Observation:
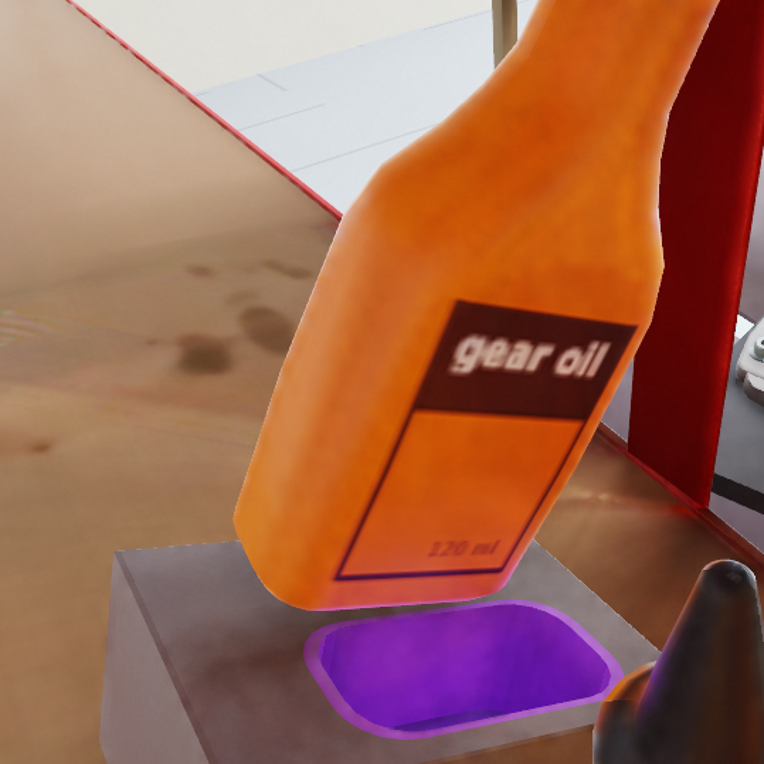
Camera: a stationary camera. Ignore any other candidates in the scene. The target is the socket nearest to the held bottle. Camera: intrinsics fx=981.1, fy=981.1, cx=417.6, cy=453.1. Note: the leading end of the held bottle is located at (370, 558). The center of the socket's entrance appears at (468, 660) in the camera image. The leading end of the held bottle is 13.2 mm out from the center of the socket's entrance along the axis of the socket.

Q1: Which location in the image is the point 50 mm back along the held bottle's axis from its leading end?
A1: (468, 347)
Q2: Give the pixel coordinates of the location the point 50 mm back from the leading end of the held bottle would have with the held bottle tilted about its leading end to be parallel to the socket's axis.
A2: (417, 318)
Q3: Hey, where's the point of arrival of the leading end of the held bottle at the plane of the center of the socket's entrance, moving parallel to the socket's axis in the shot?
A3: (359, 614)
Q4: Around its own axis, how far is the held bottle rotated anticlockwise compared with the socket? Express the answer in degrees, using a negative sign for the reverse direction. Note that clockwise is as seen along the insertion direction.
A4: 2
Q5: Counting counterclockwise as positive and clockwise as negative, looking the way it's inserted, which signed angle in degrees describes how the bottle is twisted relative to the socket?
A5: 2°
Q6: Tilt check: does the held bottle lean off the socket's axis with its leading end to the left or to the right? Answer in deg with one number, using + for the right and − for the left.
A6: -12
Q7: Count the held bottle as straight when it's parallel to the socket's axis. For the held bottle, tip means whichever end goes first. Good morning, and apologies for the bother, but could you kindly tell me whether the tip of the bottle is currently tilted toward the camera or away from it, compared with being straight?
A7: Away
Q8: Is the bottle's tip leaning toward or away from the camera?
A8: It's leaning away from the camera.
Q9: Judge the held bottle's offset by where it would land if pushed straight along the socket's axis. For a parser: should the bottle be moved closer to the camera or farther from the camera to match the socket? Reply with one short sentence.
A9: It should be moved closer to the camera.
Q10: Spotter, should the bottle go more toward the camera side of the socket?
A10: Yes
